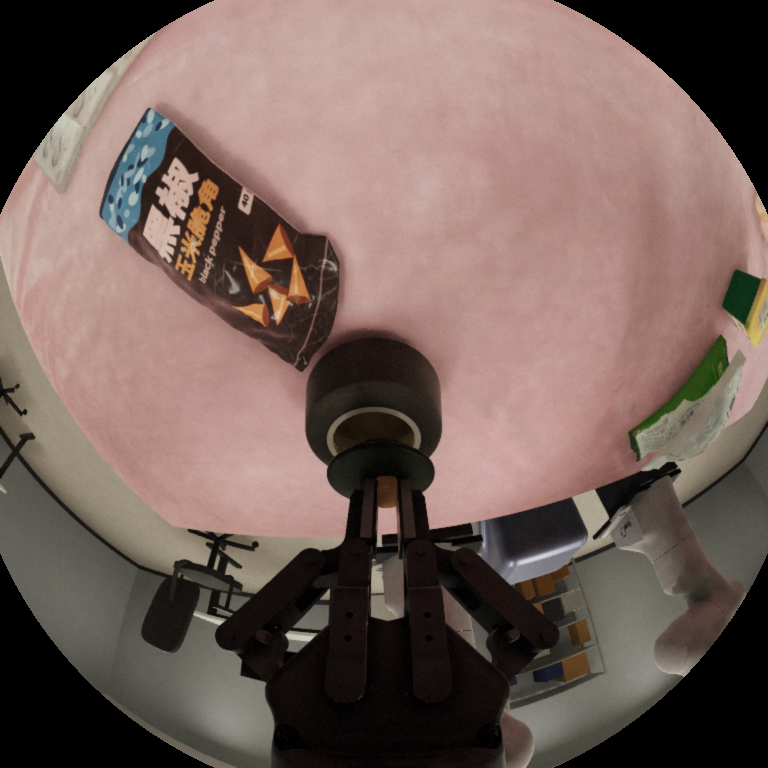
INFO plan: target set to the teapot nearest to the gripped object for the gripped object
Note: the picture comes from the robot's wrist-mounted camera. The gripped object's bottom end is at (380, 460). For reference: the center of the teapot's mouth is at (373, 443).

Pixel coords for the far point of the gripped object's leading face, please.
(380, 480)

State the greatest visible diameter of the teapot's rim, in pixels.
82

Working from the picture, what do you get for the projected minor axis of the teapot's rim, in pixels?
56

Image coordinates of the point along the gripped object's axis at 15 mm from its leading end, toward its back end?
(380, 482)

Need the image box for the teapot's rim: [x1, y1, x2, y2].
[332, 412, 414, 468]

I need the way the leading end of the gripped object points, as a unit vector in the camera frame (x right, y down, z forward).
[-0.02, -0.62, 0.79]

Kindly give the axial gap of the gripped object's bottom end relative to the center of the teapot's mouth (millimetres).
13.6

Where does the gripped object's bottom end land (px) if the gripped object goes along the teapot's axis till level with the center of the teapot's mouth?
(379, 443)

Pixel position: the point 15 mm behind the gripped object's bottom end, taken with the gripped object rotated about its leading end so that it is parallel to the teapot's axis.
(381, 481)

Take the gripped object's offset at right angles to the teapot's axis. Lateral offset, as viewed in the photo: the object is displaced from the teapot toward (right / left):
Right

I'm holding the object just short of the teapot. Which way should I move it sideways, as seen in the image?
Left.

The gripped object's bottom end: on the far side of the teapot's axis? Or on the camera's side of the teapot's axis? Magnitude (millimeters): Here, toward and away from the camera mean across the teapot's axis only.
0.8 mm to the far side

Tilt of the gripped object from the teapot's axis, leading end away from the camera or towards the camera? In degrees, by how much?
3 degrees towards

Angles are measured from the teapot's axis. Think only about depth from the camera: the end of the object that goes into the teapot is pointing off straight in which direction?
Toward the camera

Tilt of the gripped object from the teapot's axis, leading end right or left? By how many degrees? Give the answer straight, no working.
1 degree right

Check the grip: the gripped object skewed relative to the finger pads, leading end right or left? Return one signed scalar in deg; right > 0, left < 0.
-1
